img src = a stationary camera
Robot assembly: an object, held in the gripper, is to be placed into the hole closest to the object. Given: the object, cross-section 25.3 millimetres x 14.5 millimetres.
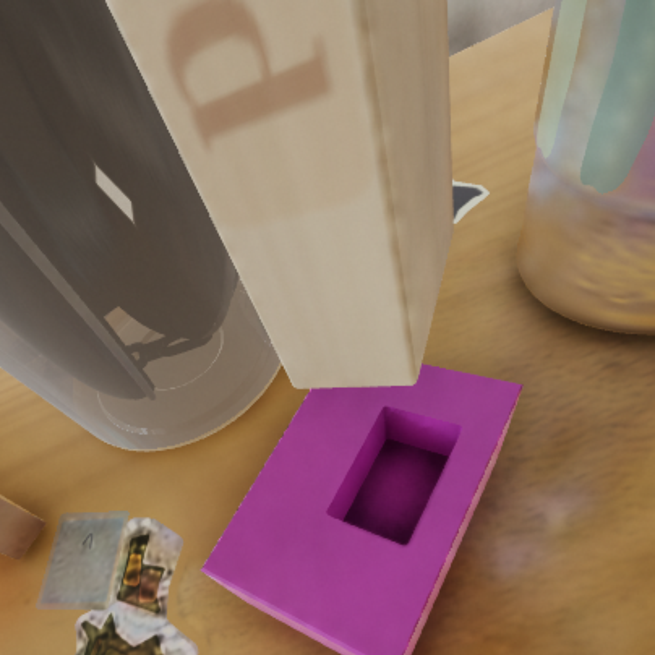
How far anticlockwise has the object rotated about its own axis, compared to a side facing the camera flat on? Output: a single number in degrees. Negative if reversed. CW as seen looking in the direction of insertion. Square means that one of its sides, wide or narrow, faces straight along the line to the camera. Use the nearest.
-20
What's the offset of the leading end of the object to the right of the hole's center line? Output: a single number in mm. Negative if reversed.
-1.2
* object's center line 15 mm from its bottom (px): (346, 172)
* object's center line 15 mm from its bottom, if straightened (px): (365, 171)
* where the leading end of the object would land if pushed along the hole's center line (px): (387, 461)
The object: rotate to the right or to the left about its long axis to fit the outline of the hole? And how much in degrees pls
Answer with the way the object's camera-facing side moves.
left, 12°
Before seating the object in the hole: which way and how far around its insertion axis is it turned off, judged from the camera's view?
counterclockwise 12°
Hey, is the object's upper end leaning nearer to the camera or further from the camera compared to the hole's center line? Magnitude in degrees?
further, 3°
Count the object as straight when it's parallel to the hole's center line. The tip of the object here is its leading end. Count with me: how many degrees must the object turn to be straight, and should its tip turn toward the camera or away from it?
3 degrees, away from the camera.
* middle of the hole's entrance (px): (394, 470)
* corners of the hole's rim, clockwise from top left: (384, 405), (463, 426), (406, 546), (324, 514)
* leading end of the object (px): (375, 309)
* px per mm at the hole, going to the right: 5.3
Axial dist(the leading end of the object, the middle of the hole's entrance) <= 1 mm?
no
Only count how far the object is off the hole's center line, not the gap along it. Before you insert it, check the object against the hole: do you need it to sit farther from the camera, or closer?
Closer
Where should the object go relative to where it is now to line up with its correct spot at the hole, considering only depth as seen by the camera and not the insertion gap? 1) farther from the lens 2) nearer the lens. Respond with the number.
2
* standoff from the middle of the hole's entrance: 35.3 mm
